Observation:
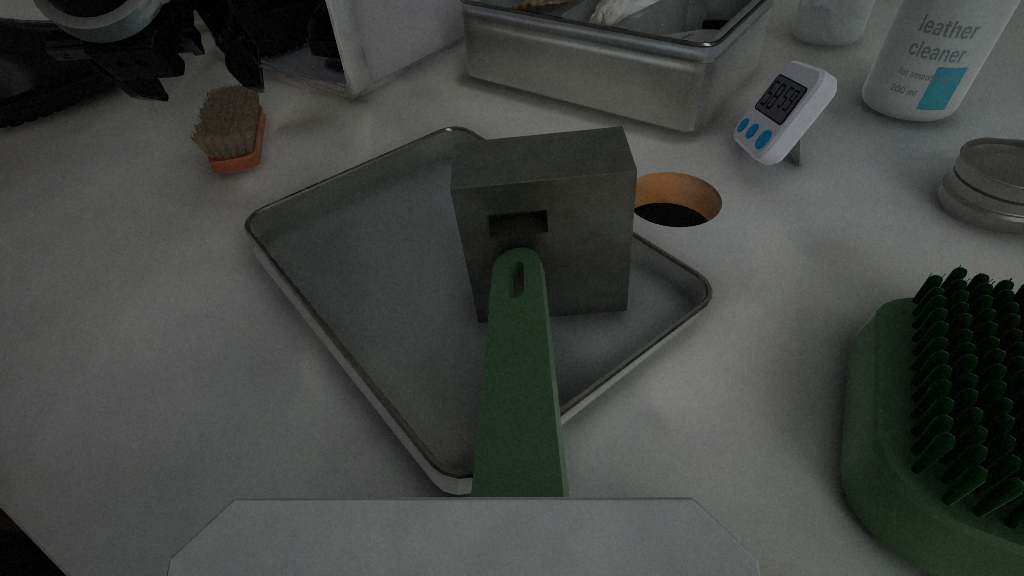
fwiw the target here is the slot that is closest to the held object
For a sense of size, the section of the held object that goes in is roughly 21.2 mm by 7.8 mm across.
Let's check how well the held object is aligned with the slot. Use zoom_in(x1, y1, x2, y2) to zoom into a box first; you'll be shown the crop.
zoom_in(420, 150, 680, 410)
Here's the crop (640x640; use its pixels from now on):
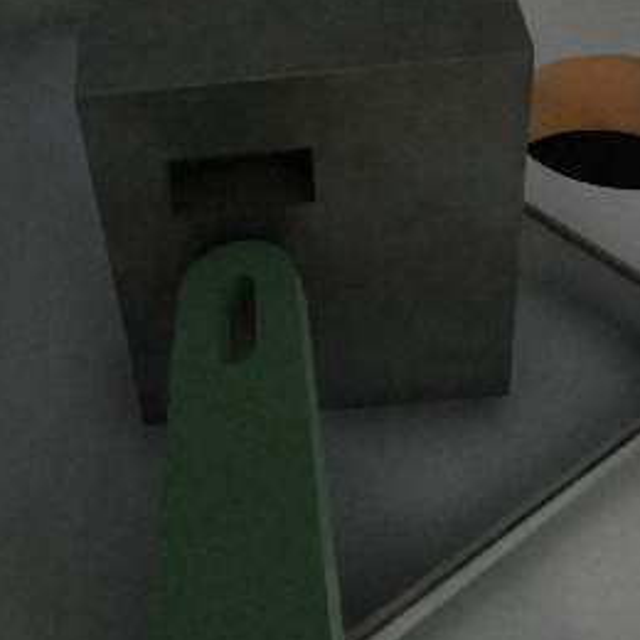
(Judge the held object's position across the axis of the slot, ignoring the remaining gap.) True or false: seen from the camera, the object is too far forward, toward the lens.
False
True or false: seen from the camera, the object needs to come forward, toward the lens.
True
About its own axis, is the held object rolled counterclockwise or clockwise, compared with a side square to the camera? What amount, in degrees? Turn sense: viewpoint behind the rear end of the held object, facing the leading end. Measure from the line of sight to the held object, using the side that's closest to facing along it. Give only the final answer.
Counterclockwise, 16 deg
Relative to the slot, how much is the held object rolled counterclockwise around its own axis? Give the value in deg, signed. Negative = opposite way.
11
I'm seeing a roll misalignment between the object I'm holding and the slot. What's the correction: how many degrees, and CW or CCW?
11° CW
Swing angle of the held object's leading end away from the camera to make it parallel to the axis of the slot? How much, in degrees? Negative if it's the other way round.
5
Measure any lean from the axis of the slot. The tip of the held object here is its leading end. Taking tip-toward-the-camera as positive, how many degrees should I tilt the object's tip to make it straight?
-5 degrees
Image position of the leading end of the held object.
(242, 255)
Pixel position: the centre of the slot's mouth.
(240, 182)
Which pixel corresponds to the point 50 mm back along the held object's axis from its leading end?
(242, 489)
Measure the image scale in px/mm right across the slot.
5.8
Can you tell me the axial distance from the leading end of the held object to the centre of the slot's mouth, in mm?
2.3 mm
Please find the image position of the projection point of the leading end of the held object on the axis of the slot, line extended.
(240, 190)
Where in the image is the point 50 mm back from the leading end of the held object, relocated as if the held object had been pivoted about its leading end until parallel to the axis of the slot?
(252, 472)
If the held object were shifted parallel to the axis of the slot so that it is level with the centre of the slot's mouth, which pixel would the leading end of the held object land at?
(241, 247)
